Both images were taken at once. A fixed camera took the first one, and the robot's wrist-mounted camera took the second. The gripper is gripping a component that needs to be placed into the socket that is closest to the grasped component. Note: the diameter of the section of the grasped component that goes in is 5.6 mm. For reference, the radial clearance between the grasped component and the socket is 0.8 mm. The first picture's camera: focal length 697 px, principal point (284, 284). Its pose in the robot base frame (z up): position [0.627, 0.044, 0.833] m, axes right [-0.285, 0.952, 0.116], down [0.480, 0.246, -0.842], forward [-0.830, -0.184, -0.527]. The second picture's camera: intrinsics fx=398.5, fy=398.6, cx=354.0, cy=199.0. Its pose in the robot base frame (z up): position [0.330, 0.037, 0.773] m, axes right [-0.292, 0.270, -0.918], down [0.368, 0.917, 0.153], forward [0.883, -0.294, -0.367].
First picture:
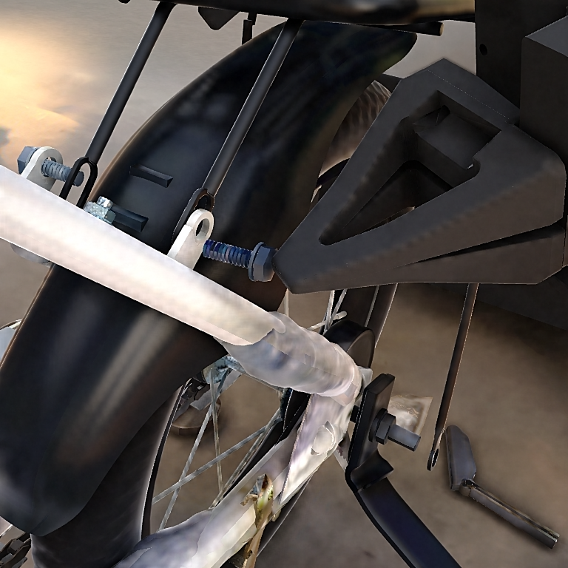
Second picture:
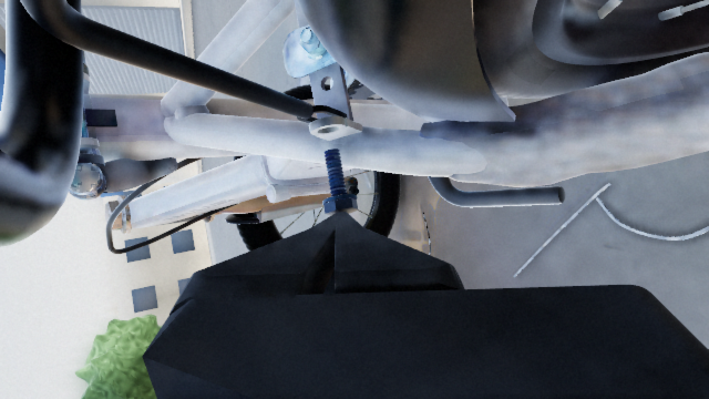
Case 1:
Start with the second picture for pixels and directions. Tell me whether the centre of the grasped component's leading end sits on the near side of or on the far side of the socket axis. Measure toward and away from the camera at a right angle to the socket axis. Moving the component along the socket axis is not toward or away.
far side
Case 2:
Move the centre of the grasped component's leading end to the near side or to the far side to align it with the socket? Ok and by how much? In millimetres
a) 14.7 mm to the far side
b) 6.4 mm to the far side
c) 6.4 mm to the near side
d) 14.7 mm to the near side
c
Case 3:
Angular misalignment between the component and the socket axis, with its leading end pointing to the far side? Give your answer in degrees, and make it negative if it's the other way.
6.7
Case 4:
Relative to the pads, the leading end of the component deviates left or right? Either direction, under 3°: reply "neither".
left
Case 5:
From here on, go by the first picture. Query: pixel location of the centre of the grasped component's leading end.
(207, 248)
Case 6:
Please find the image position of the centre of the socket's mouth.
(202, 229)
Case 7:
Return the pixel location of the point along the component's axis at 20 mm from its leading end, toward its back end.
(265, 263)
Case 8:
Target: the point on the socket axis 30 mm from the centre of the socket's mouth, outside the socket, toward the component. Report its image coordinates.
(284, 260)
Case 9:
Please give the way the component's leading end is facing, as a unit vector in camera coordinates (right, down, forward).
[-0.91, -0.25, 0.32]
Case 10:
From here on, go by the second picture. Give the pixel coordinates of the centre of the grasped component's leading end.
(331, 151)
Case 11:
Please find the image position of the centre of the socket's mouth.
(328, 130)
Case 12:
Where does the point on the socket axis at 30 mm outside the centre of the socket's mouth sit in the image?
(343, 218)
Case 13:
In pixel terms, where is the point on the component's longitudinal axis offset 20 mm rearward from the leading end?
(341, 207)
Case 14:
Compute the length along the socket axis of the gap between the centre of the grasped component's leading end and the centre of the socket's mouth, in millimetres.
6.1 mm
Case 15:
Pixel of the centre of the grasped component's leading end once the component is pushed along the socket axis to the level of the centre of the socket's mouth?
(328, 135)
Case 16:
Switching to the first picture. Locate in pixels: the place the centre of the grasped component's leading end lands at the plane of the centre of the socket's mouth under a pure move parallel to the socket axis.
(191, 242)
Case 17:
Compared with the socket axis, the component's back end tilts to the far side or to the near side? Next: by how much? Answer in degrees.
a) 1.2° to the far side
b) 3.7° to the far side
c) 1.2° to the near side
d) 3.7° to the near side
b
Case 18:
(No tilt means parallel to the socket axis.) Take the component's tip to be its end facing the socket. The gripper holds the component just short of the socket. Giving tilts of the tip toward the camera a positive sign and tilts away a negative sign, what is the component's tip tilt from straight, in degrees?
+3.7°
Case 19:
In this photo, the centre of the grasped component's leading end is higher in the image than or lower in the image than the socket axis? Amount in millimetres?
lower, 5.0 mm
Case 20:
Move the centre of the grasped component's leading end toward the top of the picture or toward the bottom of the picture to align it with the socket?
up
